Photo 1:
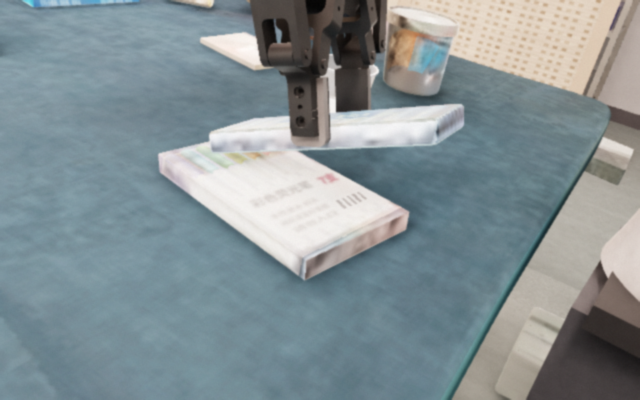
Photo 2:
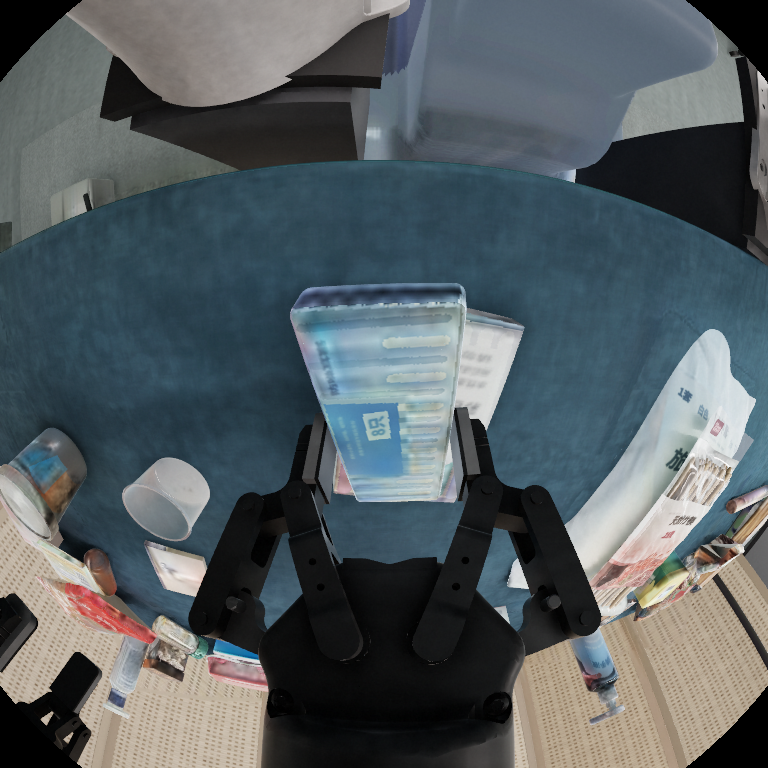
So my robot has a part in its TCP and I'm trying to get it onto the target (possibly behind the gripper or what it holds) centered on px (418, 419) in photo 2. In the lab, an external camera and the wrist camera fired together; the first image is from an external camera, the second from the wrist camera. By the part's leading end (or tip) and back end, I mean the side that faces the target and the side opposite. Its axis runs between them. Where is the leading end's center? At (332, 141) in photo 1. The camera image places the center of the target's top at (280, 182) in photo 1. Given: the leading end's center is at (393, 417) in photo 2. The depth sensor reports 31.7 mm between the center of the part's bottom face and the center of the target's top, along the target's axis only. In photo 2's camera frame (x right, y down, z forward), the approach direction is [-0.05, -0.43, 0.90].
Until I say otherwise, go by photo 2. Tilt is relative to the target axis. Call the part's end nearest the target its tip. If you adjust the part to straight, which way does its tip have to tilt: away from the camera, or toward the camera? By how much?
Away from the camera, 21 degrees

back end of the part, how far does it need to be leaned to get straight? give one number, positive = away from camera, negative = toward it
-21°

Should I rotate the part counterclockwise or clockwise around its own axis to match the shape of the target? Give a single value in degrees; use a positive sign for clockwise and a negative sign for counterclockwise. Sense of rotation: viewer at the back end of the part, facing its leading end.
15

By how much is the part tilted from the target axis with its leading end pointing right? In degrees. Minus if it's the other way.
7

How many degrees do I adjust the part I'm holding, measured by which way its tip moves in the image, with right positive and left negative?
-7°

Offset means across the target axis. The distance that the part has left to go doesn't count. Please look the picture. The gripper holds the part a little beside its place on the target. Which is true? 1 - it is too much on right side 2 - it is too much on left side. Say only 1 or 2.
2

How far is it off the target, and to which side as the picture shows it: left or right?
13 mm to the left

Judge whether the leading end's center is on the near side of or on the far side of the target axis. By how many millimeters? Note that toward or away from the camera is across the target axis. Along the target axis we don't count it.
25 mm to the near side

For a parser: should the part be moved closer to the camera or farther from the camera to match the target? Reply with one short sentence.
It should be moved farther from the camera.
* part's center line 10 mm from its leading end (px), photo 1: (330, 124)
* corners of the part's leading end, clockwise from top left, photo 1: (208, 154), (255, 137), (464, 127), (439, 145)
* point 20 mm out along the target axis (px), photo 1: (284, 153)
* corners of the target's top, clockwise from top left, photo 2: (358, 290), (525, 325), (457, 505), (327, 493)
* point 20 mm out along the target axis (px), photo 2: (423, 439)
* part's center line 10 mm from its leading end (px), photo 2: (393, 434)
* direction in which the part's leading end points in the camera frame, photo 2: [0.00, -0.74, 0.67]
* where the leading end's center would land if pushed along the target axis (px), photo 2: (389, 387)
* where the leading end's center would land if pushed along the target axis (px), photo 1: (323, 186)
